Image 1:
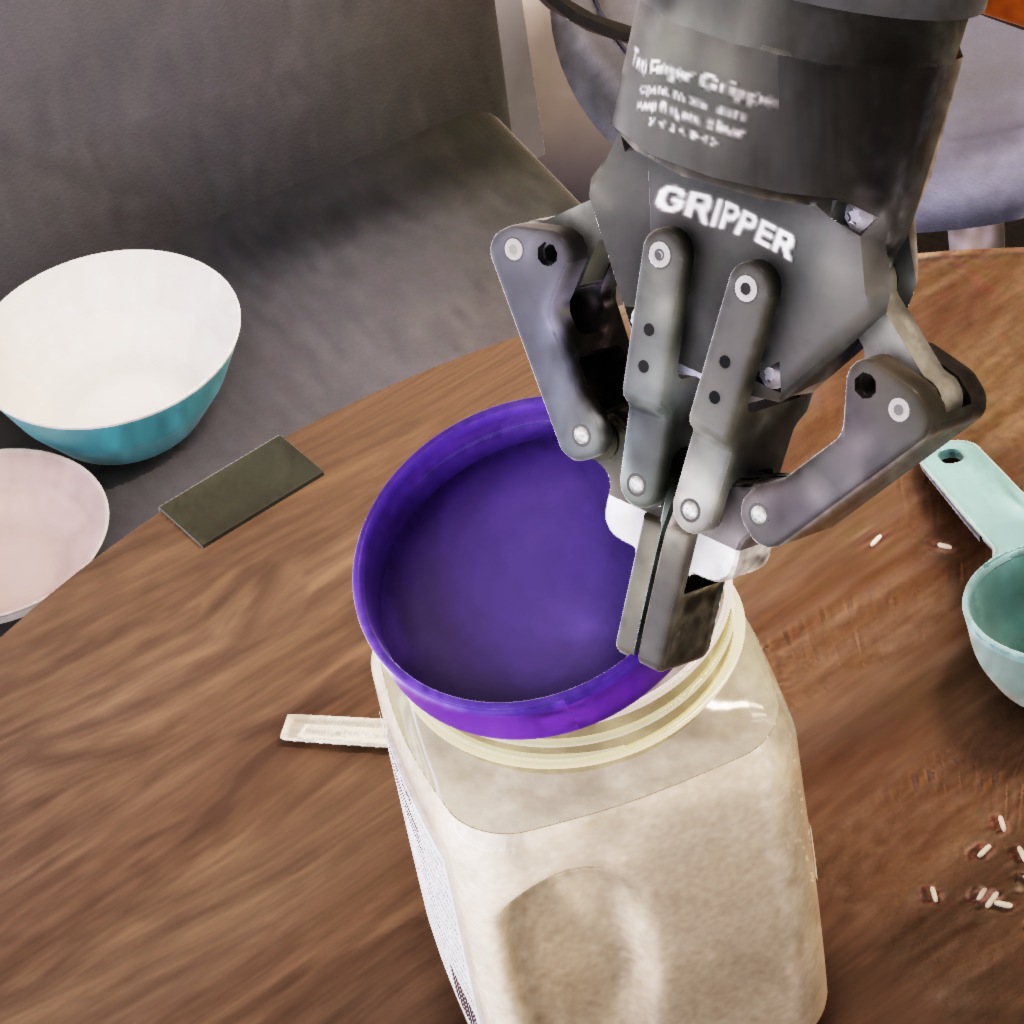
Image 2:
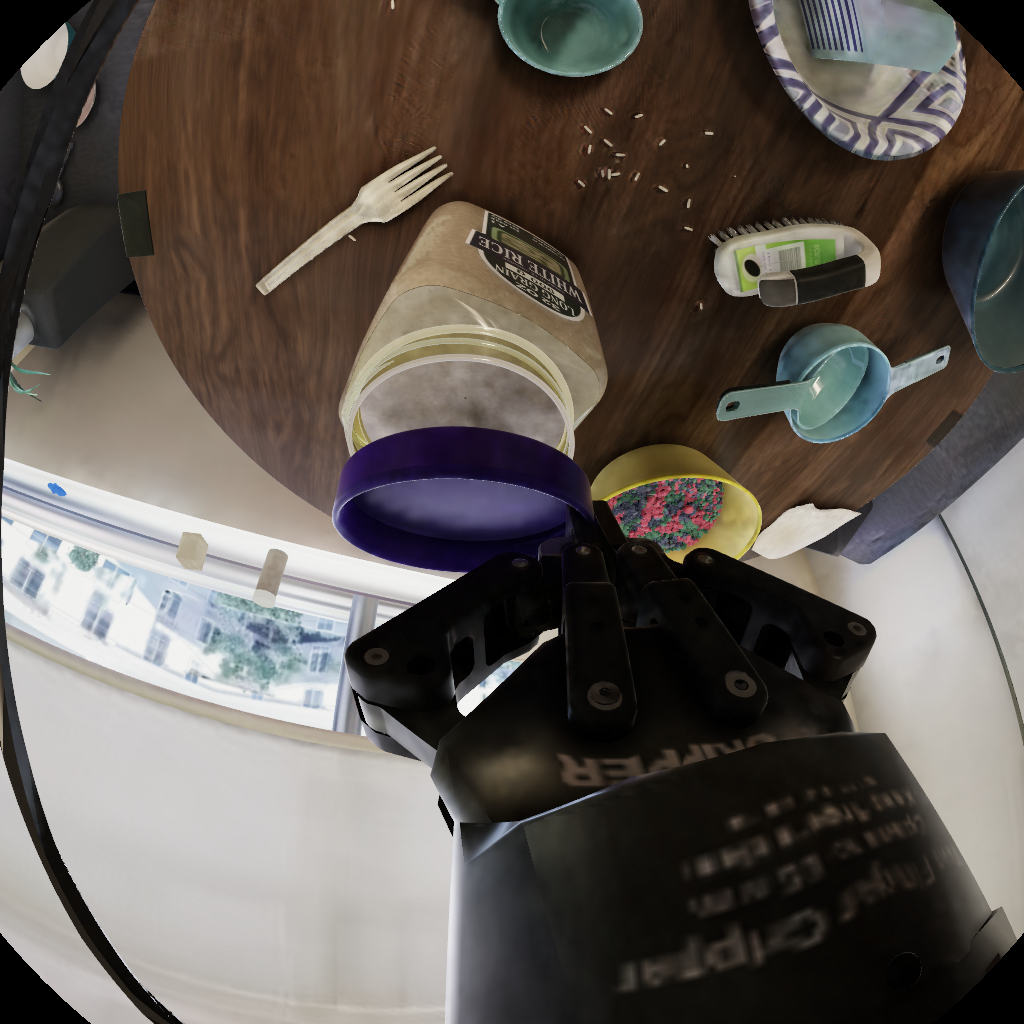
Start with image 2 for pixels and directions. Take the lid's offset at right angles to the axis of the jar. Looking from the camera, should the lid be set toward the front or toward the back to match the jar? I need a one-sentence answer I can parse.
It should be set toward the front.
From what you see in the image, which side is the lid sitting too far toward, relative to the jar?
The right
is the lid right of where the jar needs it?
yes
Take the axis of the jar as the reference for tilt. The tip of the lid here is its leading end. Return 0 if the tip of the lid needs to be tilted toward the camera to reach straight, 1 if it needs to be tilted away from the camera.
1
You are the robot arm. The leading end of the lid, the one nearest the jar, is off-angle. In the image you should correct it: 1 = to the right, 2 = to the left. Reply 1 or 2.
1
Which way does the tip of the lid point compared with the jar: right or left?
Left
